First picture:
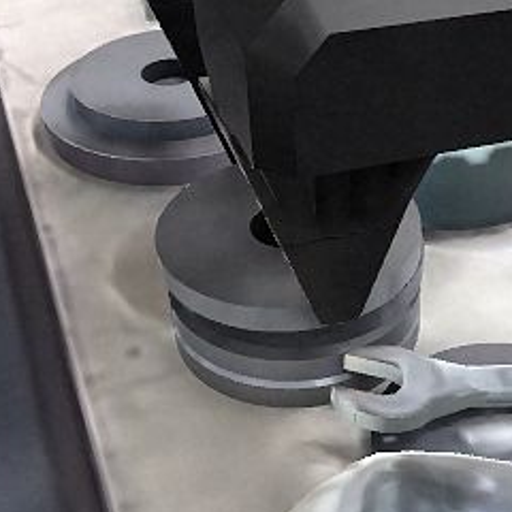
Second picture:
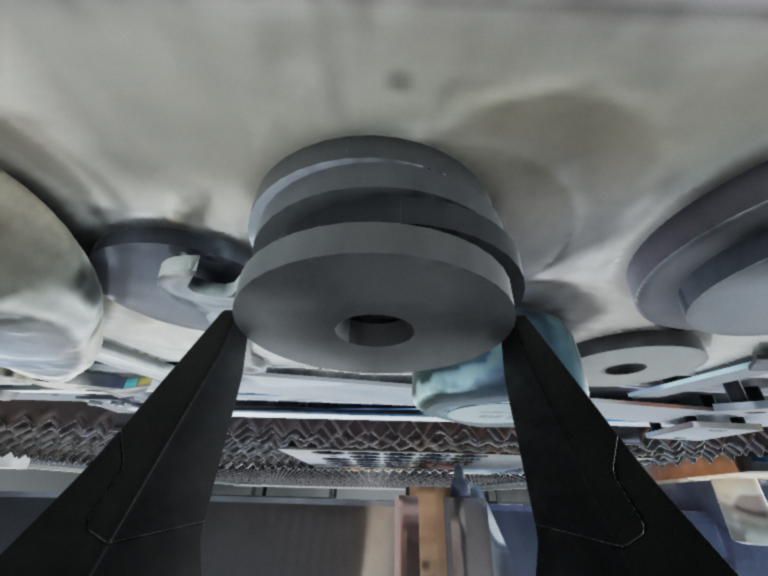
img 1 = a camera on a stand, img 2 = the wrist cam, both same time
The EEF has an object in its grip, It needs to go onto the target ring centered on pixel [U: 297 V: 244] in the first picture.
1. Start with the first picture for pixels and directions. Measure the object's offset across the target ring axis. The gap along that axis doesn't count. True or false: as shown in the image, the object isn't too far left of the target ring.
False
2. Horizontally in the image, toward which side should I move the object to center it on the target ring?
The right.
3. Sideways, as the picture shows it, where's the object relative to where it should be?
Too far left
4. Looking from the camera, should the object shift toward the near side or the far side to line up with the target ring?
Far side
